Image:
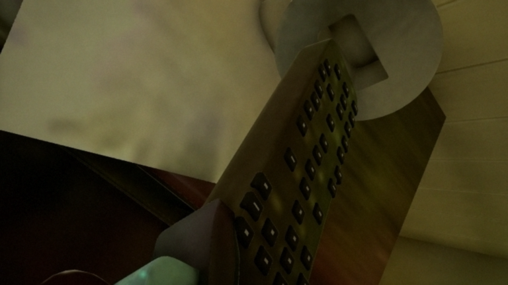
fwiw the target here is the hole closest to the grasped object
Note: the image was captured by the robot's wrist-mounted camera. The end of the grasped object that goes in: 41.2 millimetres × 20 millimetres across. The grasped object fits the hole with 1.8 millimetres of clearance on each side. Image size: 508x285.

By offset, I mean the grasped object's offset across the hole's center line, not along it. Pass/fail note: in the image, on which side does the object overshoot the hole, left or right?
Left
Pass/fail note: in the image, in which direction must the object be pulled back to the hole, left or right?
Right
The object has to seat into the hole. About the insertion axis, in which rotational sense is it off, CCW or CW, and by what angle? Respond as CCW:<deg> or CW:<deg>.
CW:9
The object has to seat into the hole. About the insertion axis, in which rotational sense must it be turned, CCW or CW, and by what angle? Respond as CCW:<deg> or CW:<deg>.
CCW:9
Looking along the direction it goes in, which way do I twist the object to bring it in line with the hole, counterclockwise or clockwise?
Twist it 9° counterclockwise.
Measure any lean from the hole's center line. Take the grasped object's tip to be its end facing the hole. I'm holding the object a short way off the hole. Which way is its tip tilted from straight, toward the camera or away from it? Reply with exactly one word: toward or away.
toward
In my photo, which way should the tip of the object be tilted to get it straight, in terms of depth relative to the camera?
Away from the camera
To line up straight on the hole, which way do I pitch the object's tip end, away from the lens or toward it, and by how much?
Away from the lens, 2°
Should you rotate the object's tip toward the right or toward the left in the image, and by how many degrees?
Toward the left, 5°
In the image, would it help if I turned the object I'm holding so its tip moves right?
No
